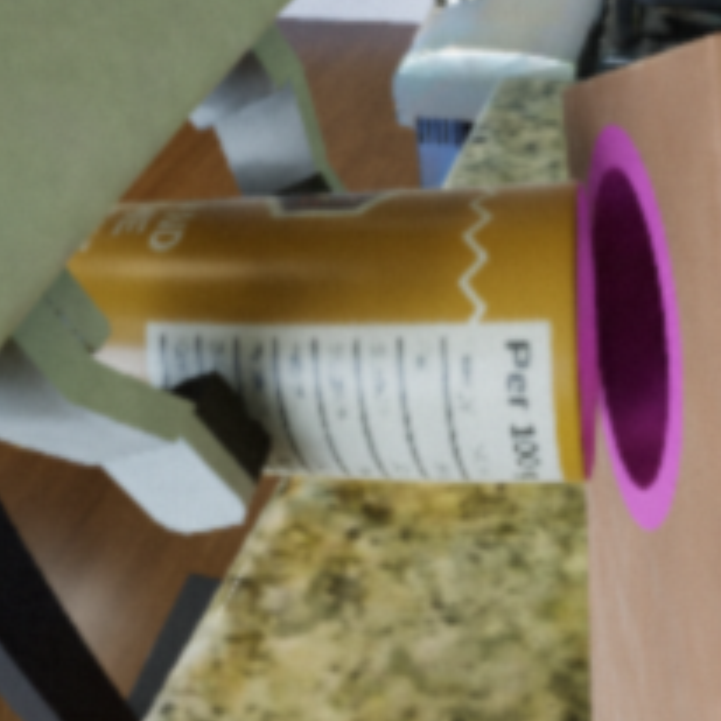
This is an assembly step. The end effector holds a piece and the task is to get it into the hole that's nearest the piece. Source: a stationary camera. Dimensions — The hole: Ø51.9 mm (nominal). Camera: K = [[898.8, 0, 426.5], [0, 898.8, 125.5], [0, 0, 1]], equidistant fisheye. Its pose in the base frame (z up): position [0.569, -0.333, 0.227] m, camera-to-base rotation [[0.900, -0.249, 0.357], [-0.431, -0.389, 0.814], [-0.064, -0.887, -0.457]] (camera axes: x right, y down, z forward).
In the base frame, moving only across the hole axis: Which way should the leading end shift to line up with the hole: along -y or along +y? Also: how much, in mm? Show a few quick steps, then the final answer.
Move down in the image ≈ 0.2 mm, along [-0.26, -0.61, -0.75]
Move farther from the camera ≈ -0.5 mm, along [0.29, 0.69, -0.66]
y: 0.2 × -0.61 + -0.5 × 0.69 = -0.5 mm
=> -y, 0.5 mm
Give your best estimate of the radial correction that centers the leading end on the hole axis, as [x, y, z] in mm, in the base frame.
[-0.2, -0.5, 0.2]
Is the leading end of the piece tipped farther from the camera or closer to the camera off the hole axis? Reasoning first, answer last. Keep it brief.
If it were straight, the piece would be seen about 80° from end-on
It's seen about 94° from end-on
Its back end leans 94 - 80 = 14° farther from the camera, so its leading end points closer to the camera
=> closer
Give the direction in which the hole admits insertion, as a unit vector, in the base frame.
[0.92, -0.39, 0.00]
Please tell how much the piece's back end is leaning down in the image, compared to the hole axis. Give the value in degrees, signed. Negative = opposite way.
-4
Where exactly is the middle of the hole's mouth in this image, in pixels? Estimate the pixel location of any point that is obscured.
(624, 328)
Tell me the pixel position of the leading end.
(588, 331)
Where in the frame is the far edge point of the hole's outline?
(595, 331)
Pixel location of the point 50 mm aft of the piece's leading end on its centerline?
(292, 335)
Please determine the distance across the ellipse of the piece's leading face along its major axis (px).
301 px
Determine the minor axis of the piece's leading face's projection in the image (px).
19 px
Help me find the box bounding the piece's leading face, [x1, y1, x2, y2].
[576, 180, 597, 481]
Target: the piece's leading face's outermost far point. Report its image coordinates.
(596, 332)
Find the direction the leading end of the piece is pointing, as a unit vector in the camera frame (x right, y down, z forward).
[0.97, -0.07, -0.23]
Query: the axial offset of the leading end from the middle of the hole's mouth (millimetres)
5.7 mm
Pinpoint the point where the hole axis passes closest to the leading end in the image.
(589, 332)
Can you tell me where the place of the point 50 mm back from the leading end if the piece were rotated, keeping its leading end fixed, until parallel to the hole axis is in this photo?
(273, 356)
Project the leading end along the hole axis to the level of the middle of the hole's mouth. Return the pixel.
(623, 327)
